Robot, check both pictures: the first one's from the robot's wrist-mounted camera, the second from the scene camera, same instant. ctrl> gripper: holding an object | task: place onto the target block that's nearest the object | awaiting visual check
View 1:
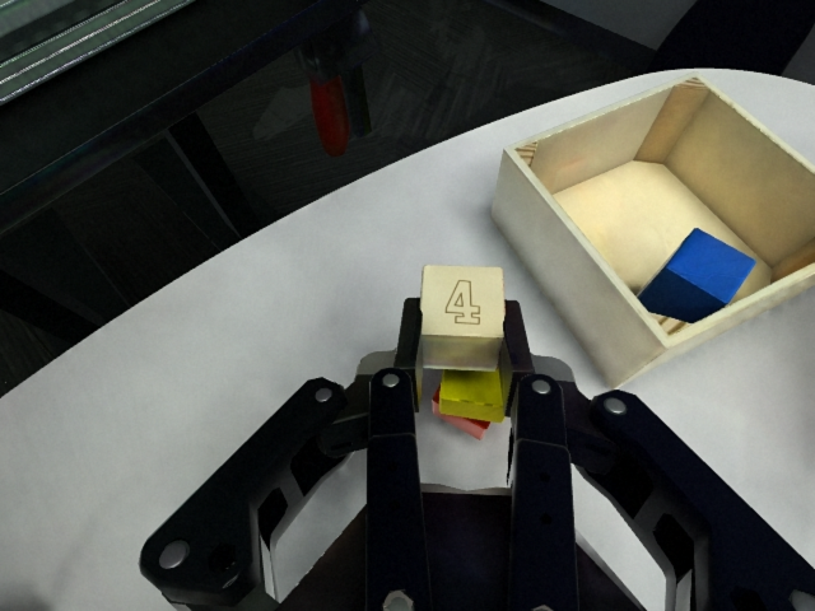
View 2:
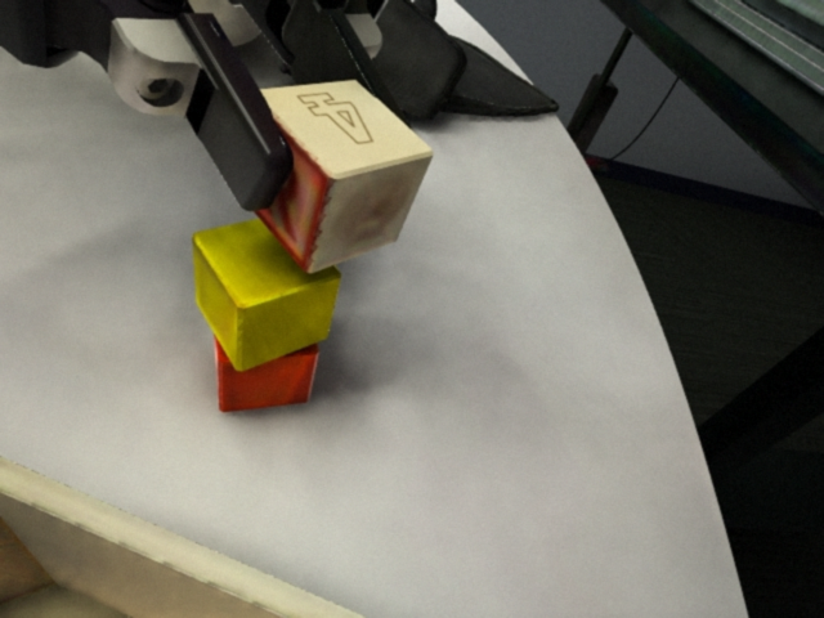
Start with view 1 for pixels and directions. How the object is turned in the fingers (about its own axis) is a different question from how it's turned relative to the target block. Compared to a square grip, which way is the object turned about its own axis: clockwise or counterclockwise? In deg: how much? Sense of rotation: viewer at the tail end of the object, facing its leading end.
Clockwise, 0.4°
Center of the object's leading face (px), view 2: [320, 219]
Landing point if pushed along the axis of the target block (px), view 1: [457, 349]
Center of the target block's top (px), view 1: [479, 368]
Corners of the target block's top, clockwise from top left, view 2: [189, 230], [291, 209], [345, 275], [239, 308]
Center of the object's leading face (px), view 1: [459, 337]
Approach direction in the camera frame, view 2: [-0.25, 0.67, 0.70]
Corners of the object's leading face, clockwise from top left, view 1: [424, 305], [494, 307], [497, 372], [420, 369]
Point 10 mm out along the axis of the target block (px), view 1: [481, 360]
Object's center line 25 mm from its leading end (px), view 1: [461, 303]
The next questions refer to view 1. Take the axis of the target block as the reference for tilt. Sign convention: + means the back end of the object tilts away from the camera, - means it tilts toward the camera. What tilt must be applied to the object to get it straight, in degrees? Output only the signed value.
-5.4
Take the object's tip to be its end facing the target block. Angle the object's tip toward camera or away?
away
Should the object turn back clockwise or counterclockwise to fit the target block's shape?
clockwise
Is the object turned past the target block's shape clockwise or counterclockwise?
counterclockwise
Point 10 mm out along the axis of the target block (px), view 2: [270, 224]
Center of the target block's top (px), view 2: [268, 253]
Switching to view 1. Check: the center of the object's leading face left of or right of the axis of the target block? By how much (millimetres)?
Left, 11 mm
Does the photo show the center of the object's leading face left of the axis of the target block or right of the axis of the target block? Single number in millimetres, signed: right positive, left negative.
-11
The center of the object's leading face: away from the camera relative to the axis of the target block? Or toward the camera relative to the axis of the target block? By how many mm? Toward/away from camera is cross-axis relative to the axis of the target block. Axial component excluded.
Away, 6 mm
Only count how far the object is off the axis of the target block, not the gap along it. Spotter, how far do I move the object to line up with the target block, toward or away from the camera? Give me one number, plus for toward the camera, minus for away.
+6 mm
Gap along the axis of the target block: 14 mm
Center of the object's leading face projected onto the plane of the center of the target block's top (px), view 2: [314, 260]
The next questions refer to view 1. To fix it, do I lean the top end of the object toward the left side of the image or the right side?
Right side
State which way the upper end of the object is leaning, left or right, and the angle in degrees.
Left, 1.8 degrees
